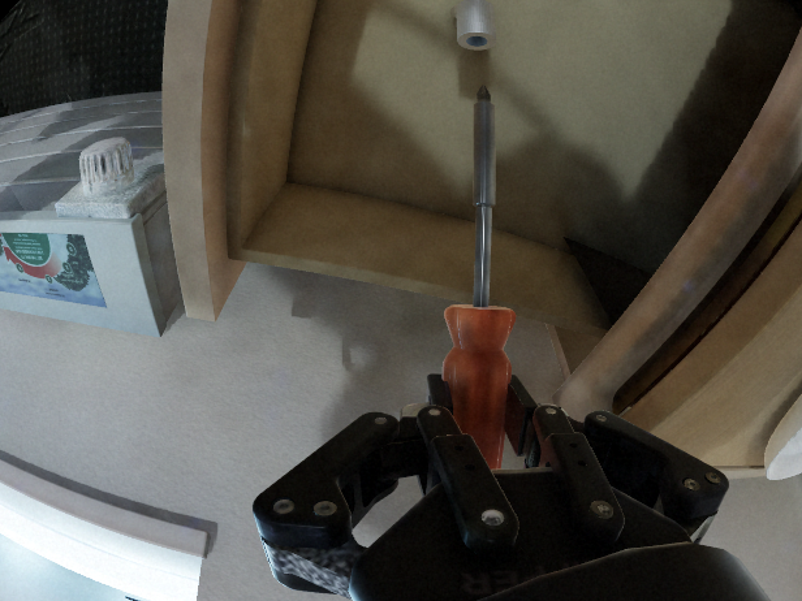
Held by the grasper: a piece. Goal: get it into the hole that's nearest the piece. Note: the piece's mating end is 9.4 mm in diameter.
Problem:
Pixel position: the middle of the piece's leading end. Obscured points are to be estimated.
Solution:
(483, 85)
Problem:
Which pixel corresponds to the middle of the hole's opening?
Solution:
(476, 41)
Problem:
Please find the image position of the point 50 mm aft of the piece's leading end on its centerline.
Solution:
(484, 186)
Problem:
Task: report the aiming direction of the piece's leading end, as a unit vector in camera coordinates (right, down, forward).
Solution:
[0.02, -0.97, -0.24]
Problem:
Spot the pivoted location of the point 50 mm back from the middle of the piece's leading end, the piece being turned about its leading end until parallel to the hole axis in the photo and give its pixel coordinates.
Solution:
(484, 187)
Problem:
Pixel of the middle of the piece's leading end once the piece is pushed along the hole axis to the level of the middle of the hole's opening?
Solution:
(481, 33)
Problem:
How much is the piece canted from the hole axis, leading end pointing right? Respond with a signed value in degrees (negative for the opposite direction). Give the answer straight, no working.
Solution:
0
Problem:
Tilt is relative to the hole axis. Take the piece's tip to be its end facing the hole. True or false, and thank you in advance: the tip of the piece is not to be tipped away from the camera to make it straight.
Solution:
True
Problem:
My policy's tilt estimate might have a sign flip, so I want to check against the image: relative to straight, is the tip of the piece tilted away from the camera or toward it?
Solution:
The tip is tilted away from the camera.
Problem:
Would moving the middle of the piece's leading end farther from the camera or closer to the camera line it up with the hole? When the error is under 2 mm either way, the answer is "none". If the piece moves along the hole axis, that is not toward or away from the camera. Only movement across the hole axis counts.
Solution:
farther
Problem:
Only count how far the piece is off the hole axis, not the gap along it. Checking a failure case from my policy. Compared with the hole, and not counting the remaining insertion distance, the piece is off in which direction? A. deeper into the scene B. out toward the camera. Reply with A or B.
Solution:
B
